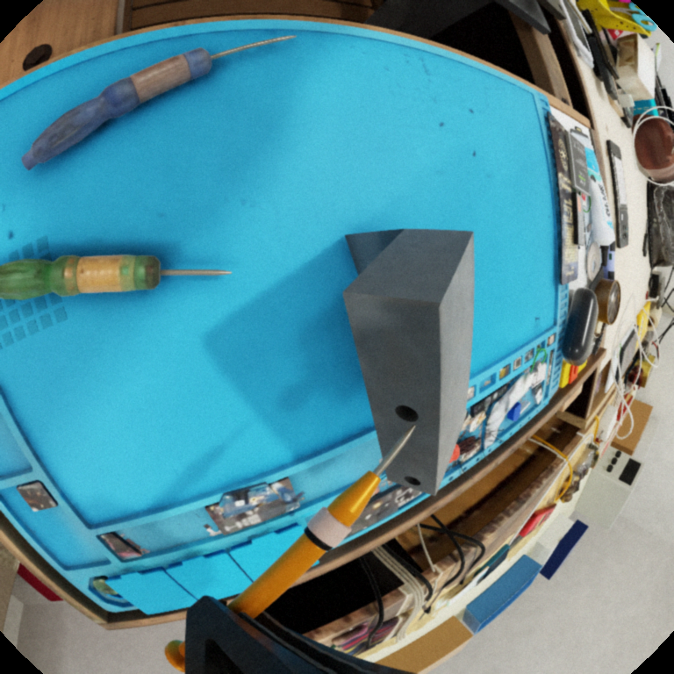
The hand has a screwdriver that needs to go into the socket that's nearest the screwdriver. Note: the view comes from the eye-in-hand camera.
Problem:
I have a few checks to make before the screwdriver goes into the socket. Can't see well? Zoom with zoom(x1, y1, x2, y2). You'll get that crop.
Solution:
zoom(330, 370, 460, 500)
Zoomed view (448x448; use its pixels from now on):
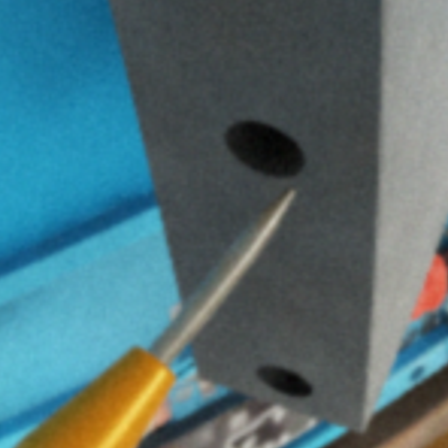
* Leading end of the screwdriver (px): (291, 189)
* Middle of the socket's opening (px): (264, 150)
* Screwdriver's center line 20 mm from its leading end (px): (140, 379)
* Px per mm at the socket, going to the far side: 6.5
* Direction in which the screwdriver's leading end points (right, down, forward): [0.65, -0.70, 0.31]
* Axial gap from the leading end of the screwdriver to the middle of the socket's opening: 1.8 mm
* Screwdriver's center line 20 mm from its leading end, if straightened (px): (188, 392)
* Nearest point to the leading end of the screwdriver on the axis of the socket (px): (256, 166)
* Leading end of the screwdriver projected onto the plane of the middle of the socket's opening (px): (299, 173)
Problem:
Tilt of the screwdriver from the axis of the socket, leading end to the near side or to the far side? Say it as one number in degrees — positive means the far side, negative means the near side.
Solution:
-17
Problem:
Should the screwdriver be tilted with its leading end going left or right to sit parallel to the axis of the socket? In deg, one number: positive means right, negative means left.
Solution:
-11
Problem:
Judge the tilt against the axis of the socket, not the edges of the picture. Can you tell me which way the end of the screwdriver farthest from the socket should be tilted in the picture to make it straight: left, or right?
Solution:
Right
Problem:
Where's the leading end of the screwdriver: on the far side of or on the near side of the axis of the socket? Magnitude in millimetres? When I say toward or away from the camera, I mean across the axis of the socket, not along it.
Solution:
Far side, 1.0 mm
